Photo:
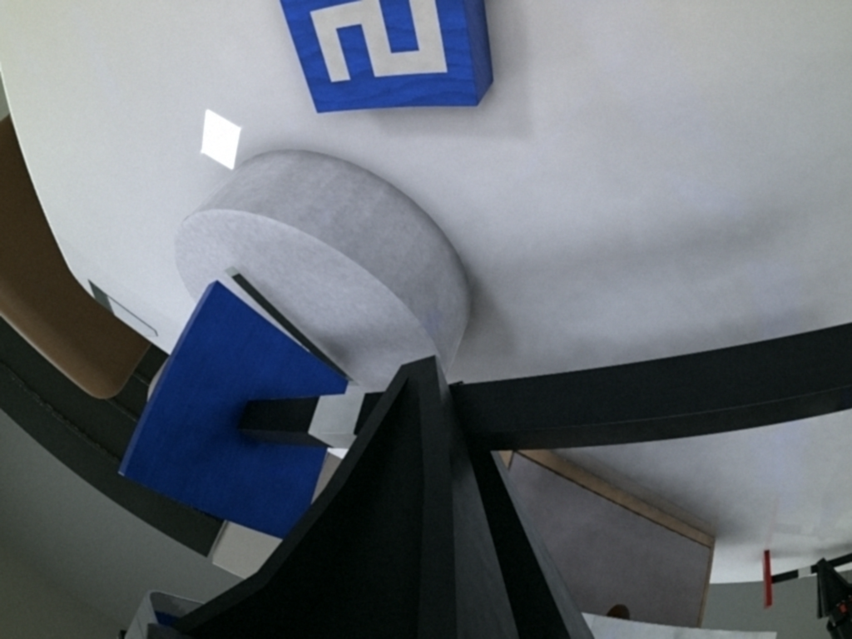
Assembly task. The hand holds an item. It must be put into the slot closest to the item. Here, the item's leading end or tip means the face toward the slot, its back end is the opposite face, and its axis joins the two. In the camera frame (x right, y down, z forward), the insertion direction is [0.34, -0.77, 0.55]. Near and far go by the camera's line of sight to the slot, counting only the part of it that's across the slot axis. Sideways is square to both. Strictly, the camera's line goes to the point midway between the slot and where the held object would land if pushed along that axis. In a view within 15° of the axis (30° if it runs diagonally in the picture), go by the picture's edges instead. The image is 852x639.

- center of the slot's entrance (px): [295, 333]
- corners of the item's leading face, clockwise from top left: [208, 284], [217, 279], [349, 381], [338, 382]
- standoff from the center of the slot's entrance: 10 mm
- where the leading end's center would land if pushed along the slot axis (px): [295, 318]
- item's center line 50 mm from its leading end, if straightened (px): [222, 443]
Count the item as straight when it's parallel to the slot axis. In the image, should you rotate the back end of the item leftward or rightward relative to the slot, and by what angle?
Leftward, 7°
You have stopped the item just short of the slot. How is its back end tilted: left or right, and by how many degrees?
Right, 7°
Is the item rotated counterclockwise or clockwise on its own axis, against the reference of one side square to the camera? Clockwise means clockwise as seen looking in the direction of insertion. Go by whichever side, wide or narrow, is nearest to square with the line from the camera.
clockwise
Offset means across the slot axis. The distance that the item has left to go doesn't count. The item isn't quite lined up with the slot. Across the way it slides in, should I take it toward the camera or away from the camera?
away
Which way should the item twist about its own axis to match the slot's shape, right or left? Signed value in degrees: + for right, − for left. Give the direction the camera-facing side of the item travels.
-1
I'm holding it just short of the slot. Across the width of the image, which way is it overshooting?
To the left.
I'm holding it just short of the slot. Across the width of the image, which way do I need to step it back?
To the right.
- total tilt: 8°
